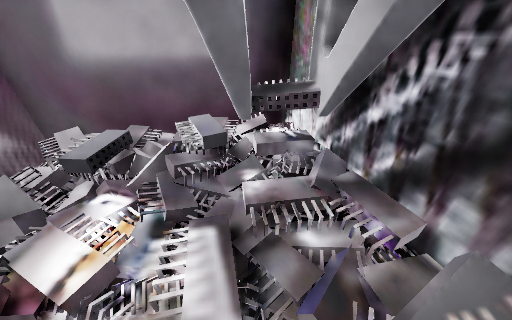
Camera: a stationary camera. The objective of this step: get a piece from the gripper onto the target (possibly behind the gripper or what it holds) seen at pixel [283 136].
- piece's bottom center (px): (284, 99)
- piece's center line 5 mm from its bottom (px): (283, 84)
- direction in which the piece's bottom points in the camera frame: [0.15, 0.74, 0.65]
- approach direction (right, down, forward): [0.00, 0.84, 0.54]
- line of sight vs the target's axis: 64.6°
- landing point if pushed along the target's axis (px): (281, 136)
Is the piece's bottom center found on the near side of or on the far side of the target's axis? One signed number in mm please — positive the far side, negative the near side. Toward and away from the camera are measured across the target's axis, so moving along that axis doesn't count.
0
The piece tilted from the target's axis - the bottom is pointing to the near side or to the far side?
far side
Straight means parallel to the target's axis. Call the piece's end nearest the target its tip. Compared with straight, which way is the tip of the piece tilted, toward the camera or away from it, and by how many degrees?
Away from the camera, 9.8°
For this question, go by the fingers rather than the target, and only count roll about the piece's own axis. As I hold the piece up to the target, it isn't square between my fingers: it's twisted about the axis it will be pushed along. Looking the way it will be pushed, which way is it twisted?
Clockwise
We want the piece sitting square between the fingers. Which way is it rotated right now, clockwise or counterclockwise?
Right now it's rotated clockwise, by 12.1°.
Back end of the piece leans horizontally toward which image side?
Left
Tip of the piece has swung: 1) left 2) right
2
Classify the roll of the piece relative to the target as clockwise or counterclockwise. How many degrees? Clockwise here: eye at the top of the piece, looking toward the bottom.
clockwise, 18.2°
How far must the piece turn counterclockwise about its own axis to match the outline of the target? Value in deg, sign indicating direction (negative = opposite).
18.2
